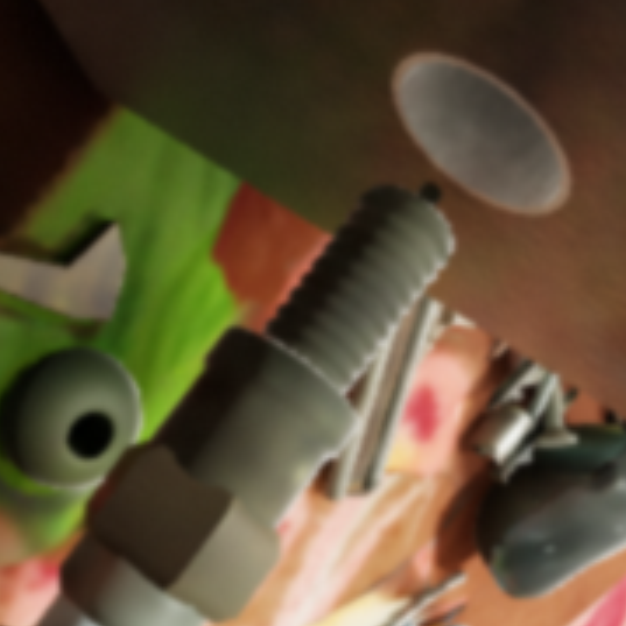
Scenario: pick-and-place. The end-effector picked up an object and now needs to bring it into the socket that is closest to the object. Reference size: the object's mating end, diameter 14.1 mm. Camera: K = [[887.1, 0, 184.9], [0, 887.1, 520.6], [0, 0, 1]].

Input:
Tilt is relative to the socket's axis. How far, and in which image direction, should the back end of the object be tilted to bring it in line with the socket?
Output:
3° to the left
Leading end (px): (434, 188)
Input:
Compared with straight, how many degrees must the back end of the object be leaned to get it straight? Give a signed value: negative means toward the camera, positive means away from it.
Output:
+3°
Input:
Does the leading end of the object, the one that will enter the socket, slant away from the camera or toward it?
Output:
away
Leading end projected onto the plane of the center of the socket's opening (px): (455, 162)
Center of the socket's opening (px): (477, 139)
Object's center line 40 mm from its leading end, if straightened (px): (138, 546)
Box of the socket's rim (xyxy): [399, 61, 561, 208]
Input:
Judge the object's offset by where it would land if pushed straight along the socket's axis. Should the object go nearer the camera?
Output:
Yes
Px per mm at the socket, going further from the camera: 6.3
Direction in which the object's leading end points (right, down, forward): [0.59, -0.81, 0.01]
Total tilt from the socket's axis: 4°
